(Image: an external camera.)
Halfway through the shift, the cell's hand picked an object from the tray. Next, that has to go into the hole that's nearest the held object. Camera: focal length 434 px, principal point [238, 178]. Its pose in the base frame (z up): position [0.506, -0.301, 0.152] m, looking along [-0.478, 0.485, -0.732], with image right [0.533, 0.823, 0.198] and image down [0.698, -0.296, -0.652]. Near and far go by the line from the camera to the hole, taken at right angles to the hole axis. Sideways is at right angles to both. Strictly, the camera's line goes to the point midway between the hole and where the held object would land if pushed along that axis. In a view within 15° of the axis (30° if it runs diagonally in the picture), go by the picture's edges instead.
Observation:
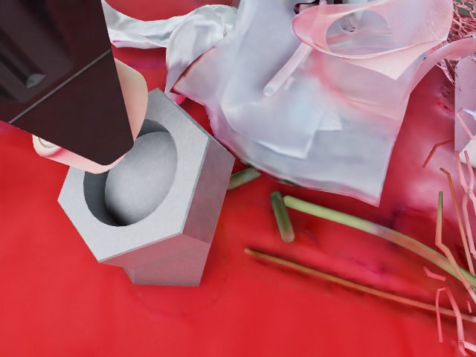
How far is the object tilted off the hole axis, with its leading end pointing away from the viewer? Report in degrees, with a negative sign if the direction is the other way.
-12.6

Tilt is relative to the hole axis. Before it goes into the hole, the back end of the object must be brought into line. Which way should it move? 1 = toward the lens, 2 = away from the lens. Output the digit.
1

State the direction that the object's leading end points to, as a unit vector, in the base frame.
[0.16, 0.78, -0.60]

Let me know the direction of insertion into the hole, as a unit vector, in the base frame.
[0.00, 0.66, -0.75]

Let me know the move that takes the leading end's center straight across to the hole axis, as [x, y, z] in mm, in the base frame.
[14.3, -5.1, -4.5]

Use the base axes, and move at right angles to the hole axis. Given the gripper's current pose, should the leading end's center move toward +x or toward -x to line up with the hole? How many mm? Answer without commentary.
14 mm +x

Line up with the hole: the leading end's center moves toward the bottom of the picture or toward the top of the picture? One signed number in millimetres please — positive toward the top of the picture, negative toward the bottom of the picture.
-12

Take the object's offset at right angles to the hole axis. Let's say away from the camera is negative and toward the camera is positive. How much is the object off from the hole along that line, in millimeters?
-11 mm
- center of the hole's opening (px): [128, 170]
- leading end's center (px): [113, 121]
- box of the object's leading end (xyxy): [80, 70, 150, 174]
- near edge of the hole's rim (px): [168, 195]
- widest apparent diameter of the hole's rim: 114 px
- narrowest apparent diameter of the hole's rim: 85 px
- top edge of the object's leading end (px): [136, 71]
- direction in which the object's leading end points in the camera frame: [0.61, 0.27, 0.75]
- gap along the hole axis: 7 mm
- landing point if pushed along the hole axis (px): [125, 129]
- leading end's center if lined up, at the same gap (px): [115, 164]
